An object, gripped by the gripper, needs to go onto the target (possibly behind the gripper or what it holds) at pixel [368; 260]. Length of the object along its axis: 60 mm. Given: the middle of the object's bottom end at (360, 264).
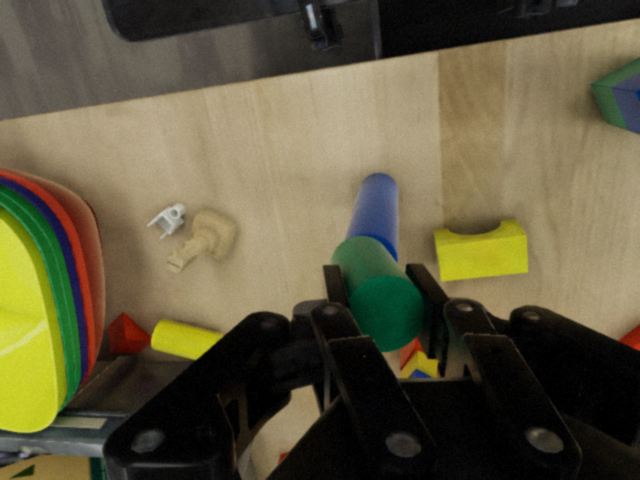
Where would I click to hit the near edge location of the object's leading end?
(363, 235)

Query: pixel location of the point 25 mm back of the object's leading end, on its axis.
(368, 281)

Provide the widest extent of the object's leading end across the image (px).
60

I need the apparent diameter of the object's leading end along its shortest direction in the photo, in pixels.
56

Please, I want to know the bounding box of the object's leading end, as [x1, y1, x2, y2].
[330, 235, 389, 292]

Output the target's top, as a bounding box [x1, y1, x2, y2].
[339, 234, 397, 285]

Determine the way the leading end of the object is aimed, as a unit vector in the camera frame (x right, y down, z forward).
[-0.06, -0.25, 0.97]

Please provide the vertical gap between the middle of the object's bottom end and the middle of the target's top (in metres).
0.0065

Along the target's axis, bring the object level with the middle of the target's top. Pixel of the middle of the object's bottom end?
(361, 258)

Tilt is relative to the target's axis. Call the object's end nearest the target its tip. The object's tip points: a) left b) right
a

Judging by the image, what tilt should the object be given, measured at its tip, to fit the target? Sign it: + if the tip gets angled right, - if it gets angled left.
12°

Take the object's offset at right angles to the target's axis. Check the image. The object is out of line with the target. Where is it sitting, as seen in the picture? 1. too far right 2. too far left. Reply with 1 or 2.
2

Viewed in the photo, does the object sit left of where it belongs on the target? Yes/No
Yes

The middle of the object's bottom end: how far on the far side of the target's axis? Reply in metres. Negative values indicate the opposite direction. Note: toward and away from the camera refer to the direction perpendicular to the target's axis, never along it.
-0.0005

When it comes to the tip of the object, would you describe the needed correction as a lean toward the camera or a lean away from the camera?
Toward
